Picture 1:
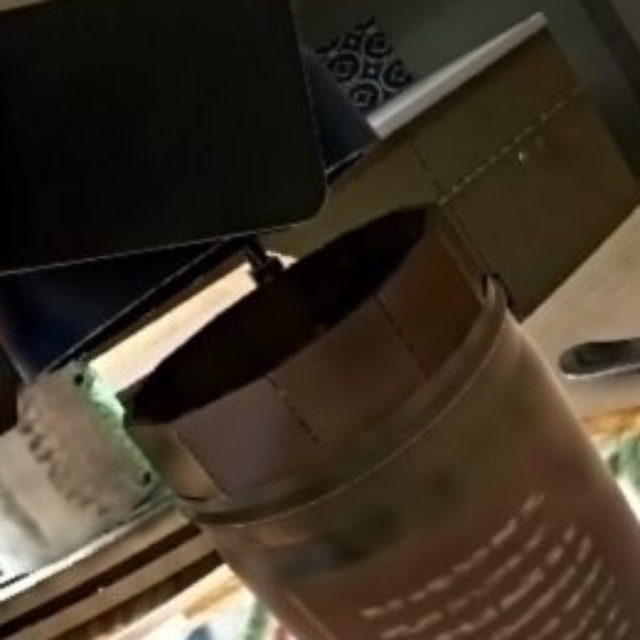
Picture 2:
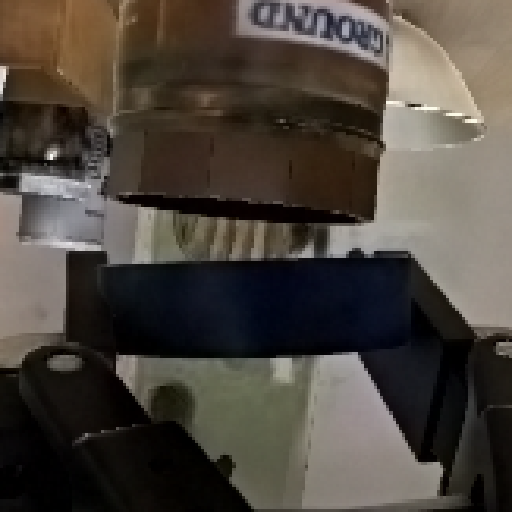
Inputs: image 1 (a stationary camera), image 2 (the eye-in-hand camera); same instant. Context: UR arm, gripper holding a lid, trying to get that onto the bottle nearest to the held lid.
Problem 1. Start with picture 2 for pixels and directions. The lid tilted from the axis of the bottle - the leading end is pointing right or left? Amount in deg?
left, 7°

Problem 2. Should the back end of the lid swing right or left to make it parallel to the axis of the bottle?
left

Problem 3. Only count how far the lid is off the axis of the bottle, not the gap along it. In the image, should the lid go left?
Yes

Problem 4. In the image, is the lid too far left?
No

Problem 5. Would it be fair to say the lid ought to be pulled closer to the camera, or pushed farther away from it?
pushed

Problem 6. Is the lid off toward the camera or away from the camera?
toward the camera
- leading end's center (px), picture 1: (207, 265)
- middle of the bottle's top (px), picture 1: (275, 306)
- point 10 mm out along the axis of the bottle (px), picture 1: (227, 235)
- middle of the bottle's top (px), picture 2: (238, 212)
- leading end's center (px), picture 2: (254, 263)
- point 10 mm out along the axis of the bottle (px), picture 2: (232, 273)
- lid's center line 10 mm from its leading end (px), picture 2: (255, 325)
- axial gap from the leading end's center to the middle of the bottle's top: 0.8 cm
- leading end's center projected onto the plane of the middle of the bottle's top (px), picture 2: (259, 213)
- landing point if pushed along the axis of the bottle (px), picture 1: (244, 321)
